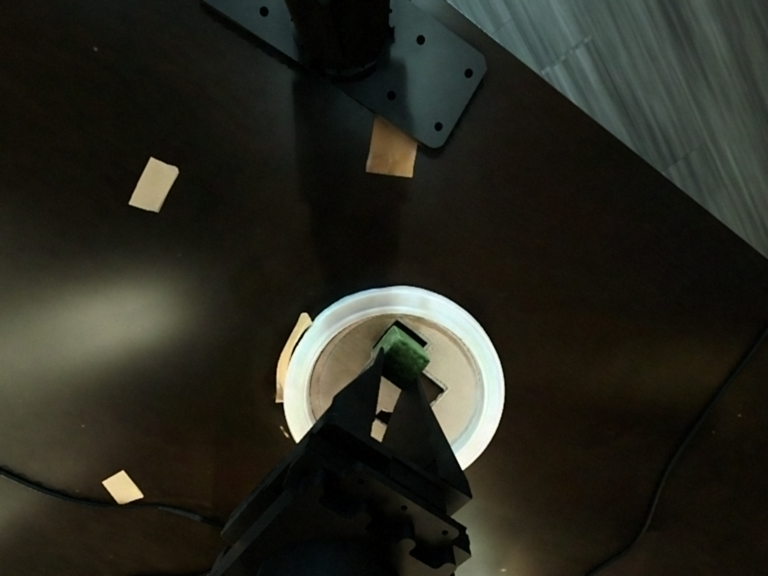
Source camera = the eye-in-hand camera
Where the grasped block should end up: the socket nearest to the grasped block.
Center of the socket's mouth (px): (402, 345)
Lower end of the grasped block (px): (396, 349)
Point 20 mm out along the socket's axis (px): (404, 356)
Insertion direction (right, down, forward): [-0.02, -0.18, 0.98]
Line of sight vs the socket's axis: 23°
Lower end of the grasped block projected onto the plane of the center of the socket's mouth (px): (396, 347)
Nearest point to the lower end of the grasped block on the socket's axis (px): (402, 347)

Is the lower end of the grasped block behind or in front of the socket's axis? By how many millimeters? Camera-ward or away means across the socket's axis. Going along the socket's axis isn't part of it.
0.3 mm behind

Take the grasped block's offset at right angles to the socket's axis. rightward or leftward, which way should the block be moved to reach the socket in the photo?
rightward

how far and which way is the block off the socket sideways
5.1 mm left
